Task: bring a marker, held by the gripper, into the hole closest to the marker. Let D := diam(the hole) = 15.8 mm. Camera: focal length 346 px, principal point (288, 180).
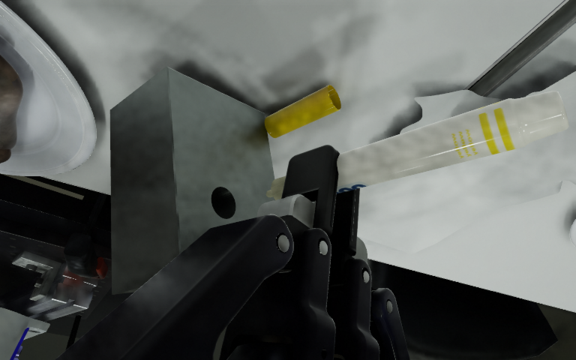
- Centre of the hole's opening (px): (223, 202)
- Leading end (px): (266, 194)
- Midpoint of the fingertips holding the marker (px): (324, 164)
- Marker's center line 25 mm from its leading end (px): (310, 182)
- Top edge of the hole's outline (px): (218, 187)
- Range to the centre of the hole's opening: 16.8 cm
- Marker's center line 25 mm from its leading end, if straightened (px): (311, 178)
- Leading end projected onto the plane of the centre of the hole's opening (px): (238, 205)
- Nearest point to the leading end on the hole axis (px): (253, 191)

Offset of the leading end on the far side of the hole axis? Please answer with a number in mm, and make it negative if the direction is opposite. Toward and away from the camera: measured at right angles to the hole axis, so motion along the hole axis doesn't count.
8.9

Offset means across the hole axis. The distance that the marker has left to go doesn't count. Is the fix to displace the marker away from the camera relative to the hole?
No

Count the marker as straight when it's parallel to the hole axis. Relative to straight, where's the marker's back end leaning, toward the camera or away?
It's leaning toward the camera.

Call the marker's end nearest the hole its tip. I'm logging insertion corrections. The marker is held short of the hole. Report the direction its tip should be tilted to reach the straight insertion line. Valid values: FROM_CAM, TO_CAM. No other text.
TO_CAM
